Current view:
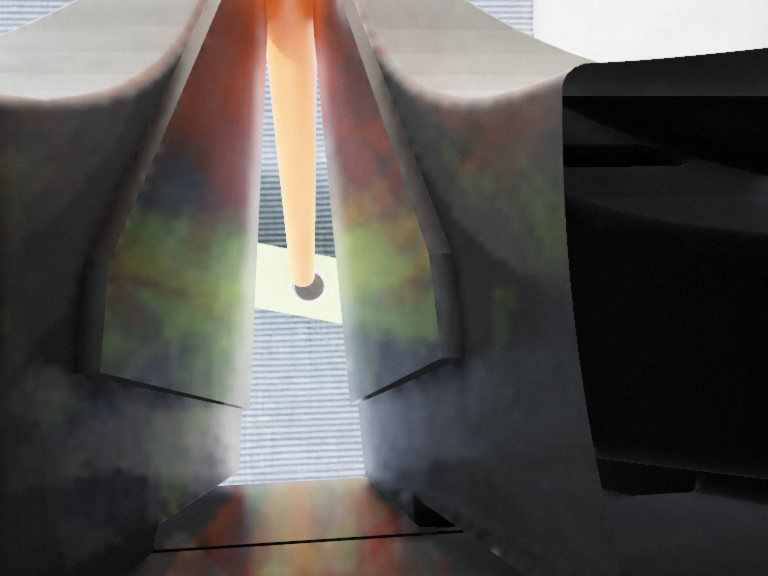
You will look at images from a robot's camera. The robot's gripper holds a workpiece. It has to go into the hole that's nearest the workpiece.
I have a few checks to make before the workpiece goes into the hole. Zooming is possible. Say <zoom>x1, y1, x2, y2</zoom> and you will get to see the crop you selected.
<zoom>250, 220, 350, 320</zoom>
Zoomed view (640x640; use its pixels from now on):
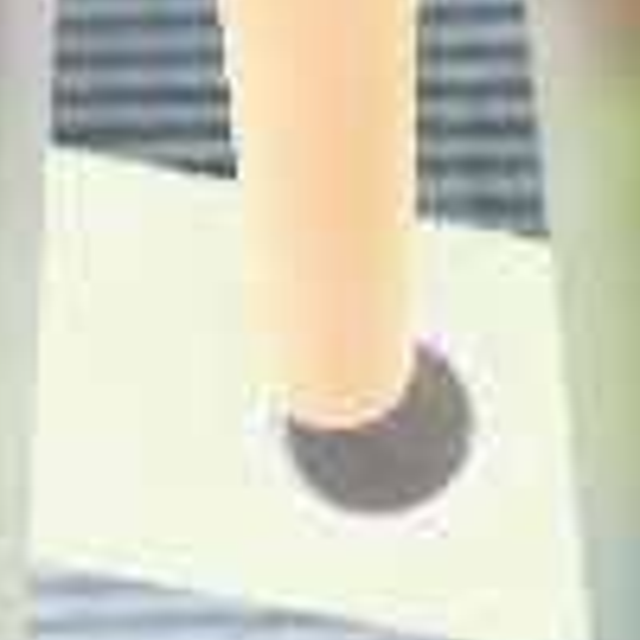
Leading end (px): (336, 357)
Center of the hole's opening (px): (374, 413)
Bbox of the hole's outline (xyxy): [269, 309, 478, 517]
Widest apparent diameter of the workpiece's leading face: 154 px
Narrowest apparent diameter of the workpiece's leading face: 146 px
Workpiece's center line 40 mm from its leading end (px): (324, 122)
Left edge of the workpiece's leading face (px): (259, 357)
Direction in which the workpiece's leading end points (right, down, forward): [-0.10, 0.26, 0.96]
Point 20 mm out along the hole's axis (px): (369, 405)
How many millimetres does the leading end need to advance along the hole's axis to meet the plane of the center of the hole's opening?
Can't tell exactly from nearly end-on: probably 17 to 46 mm. A look from the side would settle it.
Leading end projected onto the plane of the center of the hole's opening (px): (344, 371)
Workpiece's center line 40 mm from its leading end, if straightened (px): (319, 329)
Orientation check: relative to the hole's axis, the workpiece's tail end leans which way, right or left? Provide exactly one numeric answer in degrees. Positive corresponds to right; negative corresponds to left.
0.3
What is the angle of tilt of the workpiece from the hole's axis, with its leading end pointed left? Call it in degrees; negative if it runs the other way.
0.3
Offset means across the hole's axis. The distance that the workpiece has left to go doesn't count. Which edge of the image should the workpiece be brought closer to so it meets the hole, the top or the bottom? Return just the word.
bottom
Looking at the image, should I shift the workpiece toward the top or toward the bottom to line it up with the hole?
Shift it toward the bottom of the image.
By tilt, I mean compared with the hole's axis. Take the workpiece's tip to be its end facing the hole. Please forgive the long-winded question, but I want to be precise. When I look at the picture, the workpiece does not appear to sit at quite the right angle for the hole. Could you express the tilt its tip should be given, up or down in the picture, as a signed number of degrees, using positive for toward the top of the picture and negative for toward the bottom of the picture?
+14.0°
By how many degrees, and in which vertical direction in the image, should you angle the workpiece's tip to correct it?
14.0° up
